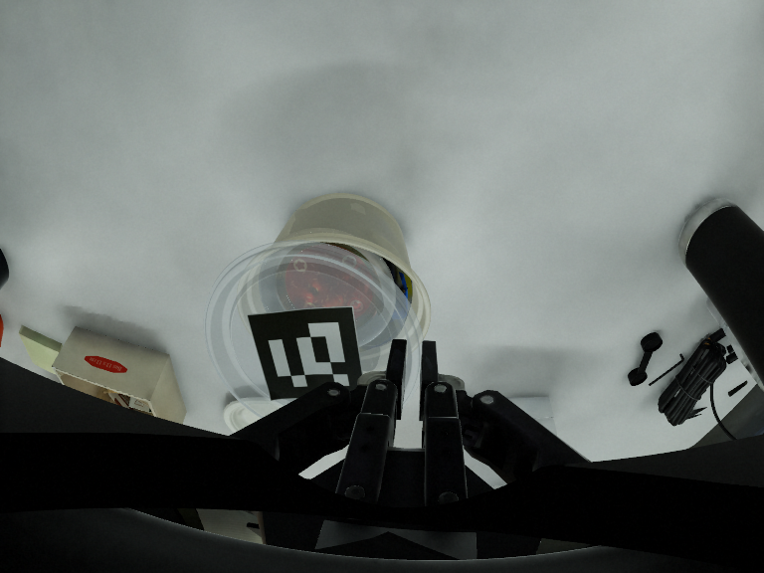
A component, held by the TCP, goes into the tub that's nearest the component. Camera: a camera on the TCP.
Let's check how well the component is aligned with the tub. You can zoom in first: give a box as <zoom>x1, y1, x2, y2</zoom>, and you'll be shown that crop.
<zoom>130, 110, 540, 520</zoom>
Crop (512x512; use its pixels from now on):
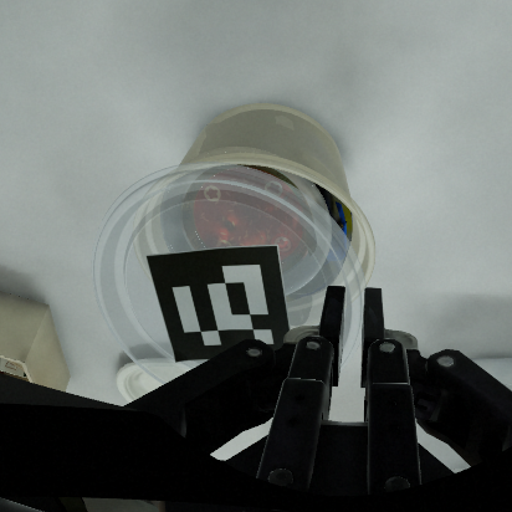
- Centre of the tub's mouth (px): (251, 261)
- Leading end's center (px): (224, 294)
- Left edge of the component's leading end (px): (114, 264)
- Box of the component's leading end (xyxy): [115, 179, 346, 385]
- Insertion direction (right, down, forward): [0.03, -0.67, 0.74]
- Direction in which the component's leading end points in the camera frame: [0.09, -0.39, 0.92]
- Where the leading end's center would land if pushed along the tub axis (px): (232, 255)
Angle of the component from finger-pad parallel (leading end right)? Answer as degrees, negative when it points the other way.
-1
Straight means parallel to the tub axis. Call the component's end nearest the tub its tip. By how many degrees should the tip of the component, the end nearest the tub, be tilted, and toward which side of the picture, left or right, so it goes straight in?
8° to the left
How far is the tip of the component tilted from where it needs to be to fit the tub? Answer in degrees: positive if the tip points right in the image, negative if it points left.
+8°
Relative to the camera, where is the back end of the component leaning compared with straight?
Toward the camera
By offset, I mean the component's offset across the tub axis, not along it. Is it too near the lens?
Yes
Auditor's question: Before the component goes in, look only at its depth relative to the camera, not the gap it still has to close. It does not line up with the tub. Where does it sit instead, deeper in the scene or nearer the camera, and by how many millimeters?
Nearer the camera, 1.8 mm
